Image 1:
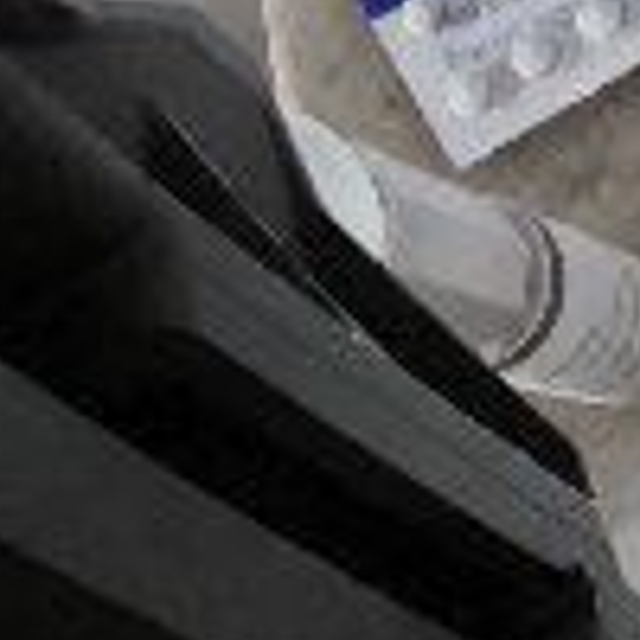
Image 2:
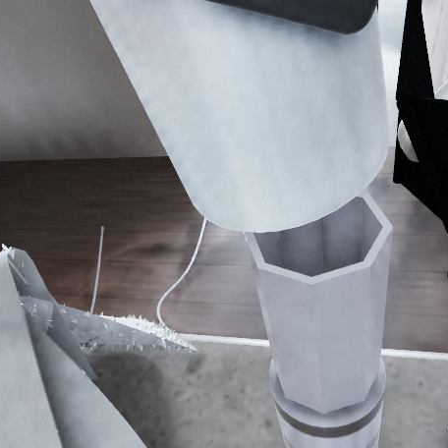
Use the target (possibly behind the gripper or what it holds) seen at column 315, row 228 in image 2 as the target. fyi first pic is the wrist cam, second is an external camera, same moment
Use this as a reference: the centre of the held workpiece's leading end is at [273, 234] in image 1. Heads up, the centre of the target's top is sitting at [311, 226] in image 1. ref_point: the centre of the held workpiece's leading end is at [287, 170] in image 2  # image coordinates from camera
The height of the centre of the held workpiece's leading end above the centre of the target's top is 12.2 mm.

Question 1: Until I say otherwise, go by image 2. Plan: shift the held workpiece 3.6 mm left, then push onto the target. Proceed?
Not yet. That move goes the wrong way. Tilt the held workpiece's rear end 8.7° right, pivoting on its leading end. Move the held workpiece 3.6 mm right. Then slide it straight on.
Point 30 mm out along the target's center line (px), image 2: [302, 39]
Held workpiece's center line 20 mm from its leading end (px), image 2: [245, 30]
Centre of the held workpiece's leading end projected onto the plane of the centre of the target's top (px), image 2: [294, 231]
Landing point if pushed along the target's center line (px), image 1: [321, 251]
